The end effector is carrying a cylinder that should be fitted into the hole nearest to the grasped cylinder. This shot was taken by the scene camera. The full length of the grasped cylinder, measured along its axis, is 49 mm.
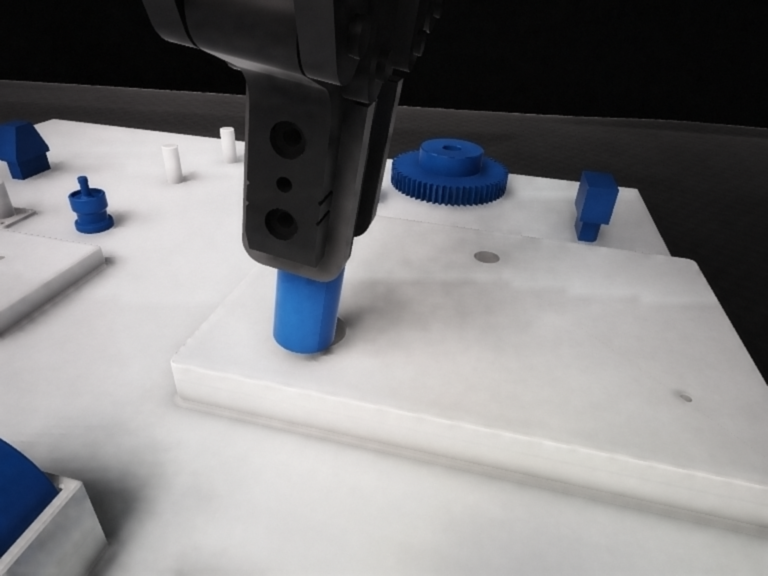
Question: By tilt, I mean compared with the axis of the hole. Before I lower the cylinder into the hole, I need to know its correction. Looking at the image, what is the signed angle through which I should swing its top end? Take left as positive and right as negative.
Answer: 7°

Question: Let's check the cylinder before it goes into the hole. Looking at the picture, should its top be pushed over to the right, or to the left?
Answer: Left

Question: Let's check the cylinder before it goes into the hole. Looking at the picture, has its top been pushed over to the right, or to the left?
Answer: Right

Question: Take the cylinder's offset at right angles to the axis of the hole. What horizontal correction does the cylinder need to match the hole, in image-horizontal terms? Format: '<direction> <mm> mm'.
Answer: right 3 mm

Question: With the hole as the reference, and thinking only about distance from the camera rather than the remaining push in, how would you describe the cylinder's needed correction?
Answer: Further from the camera

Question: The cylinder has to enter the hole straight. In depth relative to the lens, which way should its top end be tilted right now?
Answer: Away from the lens
